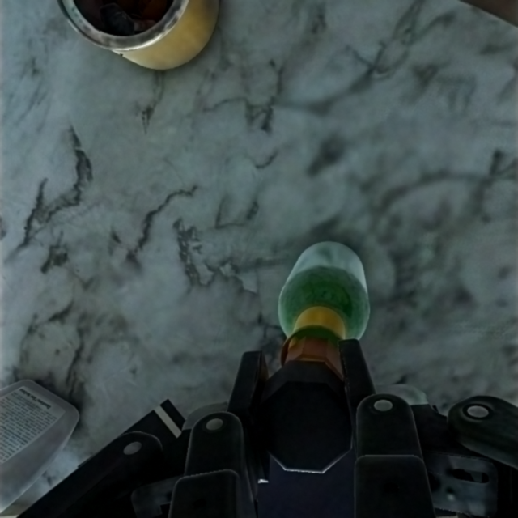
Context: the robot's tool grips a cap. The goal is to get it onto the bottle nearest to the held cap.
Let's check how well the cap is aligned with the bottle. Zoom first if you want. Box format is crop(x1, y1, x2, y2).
crop(240, 290, 410, 460)
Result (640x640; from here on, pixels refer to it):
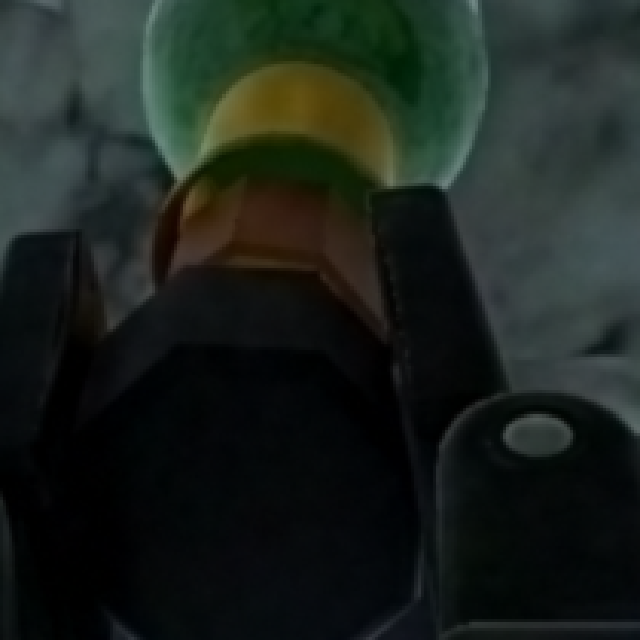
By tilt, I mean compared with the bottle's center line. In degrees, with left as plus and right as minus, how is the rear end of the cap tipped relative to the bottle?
-4°
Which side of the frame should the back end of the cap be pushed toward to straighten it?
Left
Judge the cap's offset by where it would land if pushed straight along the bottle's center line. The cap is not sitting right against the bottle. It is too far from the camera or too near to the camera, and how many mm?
Too near to the camera, by 3.1 mm.
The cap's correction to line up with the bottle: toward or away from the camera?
Away
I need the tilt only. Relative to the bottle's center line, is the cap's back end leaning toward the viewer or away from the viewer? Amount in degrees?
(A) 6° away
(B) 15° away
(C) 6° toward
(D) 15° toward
C
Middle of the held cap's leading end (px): (245, 407)
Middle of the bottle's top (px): (266, 349)
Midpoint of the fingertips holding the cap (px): (235, 306)
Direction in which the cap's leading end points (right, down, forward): [0.10, -0.10, 0.99]
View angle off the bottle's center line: 26°
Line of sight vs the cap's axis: 22°
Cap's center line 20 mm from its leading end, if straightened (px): (222, 538)
